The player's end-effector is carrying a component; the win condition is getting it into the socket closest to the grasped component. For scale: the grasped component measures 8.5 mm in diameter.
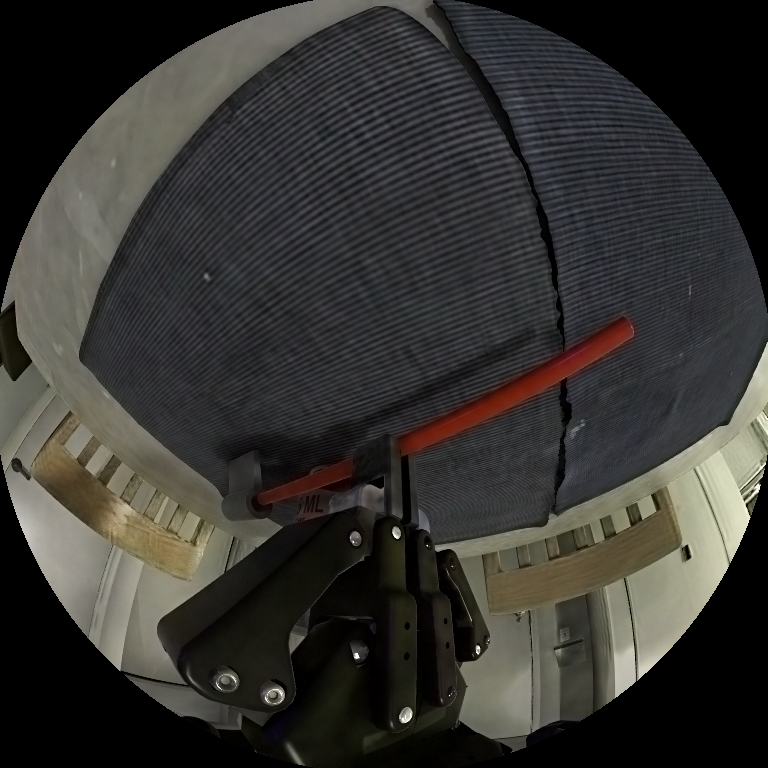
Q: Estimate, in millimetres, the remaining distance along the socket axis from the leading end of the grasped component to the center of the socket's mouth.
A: 2.5 mm

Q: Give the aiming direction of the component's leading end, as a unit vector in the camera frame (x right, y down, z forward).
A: [-0.78, 0.46, 0.43]

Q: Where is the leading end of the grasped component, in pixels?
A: (262, 499)

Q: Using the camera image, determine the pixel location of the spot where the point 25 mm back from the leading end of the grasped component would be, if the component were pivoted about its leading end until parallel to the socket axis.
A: (282, 494)

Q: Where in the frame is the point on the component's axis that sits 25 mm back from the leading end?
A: (280, 493)

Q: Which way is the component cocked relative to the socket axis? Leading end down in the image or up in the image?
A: Down

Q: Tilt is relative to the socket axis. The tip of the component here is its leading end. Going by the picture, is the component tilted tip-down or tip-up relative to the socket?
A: tip-down

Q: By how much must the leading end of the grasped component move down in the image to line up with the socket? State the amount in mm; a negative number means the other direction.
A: +2.3

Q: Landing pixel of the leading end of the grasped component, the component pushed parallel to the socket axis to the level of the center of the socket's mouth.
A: (260, 499)

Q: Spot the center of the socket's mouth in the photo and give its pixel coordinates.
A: (259, 503)

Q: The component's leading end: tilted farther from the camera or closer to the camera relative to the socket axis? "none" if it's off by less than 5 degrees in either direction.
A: none

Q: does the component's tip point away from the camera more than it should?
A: yes

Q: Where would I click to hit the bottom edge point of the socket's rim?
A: (262, 512)
